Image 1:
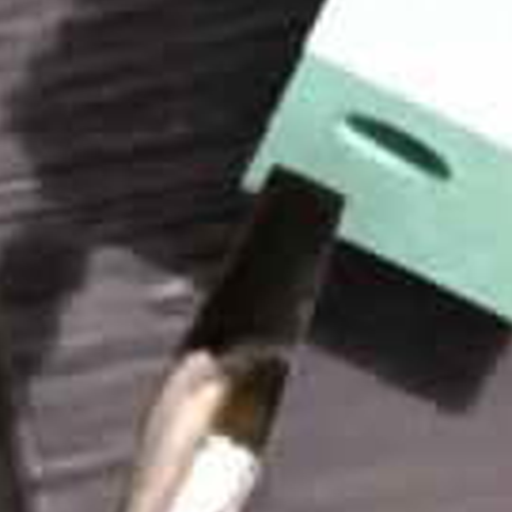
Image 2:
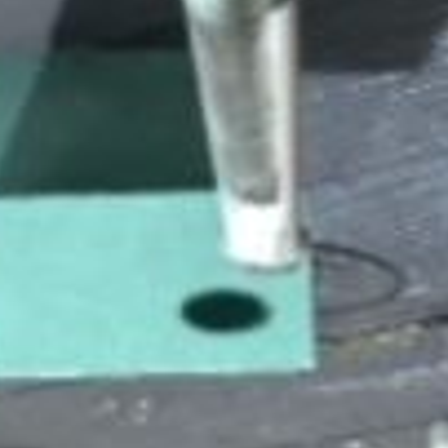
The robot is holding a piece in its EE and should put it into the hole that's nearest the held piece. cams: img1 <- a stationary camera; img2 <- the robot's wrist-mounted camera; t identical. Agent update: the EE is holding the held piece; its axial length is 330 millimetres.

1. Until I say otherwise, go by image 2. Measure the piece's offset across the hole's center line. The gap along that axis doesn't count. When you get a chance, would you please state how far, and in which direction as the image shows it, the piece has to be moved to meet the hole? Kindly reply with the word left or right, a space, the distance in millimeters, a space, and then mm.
left 4.2 mm

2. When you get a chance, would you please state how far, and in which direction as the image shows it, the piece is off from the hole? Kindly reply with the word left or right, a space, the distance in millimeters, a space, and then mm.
right 4.2 mm

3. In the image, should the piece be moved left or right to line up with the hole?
Left

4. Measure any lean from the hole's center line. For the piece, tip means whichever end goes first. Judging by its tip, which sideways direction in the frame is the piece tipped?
Right

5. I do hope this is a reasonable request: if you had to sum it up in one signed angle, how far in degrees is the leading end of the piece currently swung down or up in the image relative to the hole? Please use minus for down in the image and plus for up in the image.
-5.9°

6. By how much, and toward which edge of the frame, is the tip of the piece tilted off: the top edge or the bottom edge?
5.9° toward the bottom edge

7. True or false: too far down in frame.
False

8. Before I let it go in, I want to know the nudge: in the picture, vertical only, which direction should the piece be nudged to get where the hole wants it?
Down
